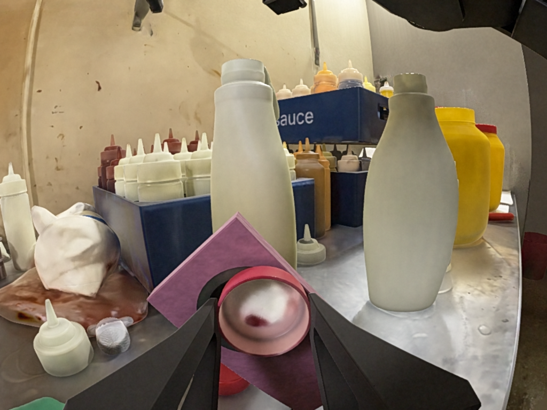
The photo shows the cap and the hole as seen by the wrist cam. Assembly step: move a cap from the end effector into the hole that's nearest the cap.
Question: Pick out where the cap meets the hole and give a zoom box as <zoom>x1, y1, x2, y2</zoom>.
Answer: <zoom>180, 220, 360, 400</zoom>
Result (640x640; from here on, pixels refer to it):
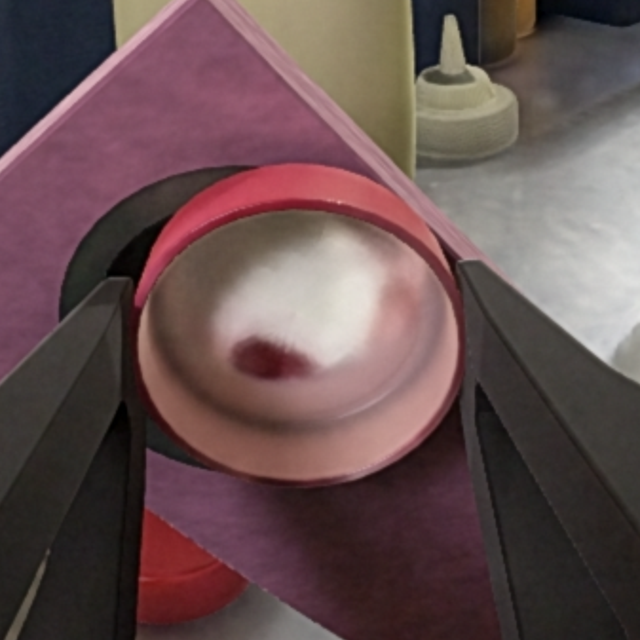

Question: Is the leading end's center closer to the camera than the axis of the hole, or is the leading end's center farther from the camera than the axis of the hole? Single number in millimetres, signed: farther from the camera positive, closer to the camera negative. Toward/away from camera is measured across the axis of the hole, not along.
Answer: -8

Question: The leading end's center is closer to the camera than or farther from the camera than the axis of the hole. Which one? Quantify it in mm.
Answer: 8 mm closer

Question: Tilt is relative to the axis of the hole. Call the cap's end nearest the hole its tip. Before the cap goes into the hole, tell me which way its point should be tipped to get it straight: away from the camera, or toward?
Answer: Toward
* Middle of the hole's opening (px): (245,335)
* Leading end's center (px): (296,299)
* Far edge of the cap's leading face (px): (292,421)
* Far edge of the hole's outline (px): (244,449)
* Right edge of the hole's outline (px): (397,338)
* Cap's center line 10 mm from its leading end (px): (297,338)
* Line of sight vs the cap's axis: 27 deg
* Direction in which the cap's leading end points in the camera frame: [-0.05, -0.11, 0.99]
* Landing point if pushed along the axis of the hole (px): (296,285)
